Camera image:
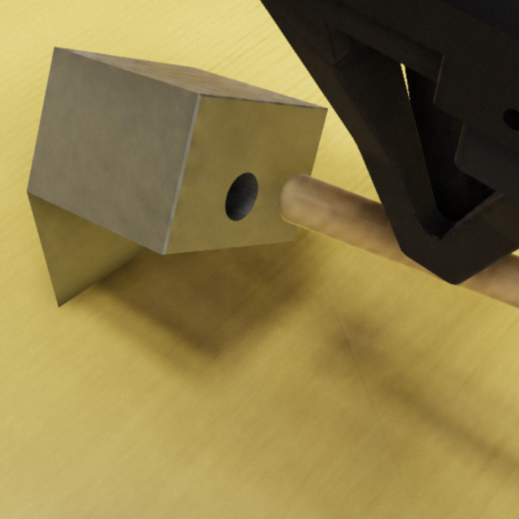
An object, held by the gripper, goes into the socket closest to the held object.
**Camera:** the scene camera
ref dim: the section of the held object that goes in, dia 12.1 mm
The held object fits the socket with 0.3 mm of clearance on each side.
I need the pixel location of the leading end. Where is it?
(289, 195)
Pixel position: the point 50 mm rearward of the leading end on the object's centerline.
(477, 268)
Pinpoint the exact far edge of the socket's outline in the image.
(255, 201)
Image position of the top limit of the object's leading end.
(298, 172)
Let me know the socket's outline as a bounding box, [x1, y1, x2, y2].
[225, 172, 258, 221]
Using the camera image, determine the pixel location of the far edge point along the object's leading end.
(301, 200)
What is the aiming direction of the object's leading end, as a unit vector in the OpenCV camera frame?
[-0.77, -0.32, 0.56]
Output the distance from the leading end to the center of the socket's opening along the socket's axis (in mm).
14 mm
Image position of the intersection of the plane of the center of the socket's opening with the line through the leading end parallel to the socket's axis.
(244, 178)
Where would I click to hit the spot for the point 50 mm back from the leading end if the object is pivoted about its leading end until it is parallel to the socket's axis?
(478, 267)
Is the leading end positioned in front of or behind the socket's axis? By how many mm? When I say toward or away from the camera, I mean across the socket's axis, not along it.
in front, 2 mm
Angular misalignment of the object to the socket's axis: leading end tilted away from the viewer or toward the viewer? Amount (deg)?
away, 1°
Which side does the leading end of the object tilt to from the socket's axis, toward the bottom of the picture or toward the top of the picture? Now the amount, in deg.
0°
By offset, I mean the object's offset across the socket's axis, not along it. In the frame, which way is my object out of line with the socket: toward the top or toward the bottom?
top
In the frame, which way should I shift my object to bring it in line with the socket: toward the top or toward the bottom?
bottom
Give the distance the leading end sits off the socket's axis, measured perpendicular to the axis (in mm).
5 mm
